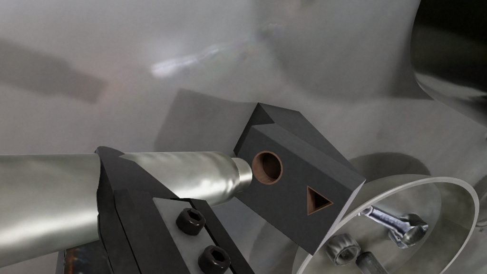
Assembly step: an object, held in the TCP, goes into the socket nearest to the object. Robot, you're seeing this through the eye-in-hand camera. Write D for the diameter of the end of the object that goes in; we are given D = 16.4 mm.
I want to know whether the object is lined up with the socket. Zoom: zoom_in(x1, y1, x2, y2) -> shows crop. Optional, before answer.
zoom_in(120, 74, 320, 274)
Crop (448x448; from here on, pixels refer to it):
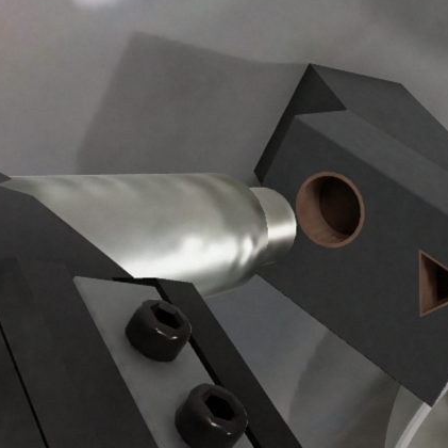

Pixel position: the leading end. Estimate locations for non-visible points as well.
(261, 225)

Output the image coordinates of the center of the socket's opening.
(329, 209)

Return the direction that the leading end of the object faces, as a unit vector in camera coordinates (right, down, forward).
[0.45, 0.03, 0.89]

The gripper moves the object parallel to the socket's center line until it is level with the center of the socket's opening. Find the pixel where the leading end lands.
(332, 202)

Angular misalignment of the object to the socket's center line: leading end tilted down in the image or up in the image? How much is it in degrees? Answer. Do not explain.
Down, 5 degrees

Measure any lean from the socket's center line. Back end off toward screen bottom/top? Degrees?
Toward screen top, 5°

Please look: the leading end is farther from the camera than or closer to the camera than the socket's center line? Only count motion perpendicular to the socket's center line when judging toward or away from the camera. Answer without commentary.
Closer

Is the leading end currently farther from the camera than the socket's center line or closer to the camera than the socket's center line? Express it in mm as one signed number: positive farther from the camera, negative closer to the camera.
-1.7

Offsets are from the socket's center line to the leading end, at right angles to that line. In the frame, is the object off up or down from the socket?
up

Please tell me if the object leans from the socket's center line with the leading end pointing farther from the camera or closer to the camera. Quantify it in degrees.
Farther, 5 degrees

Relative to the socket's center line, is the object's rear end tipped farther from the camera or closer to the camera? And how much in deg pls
Closer, 5 degrees
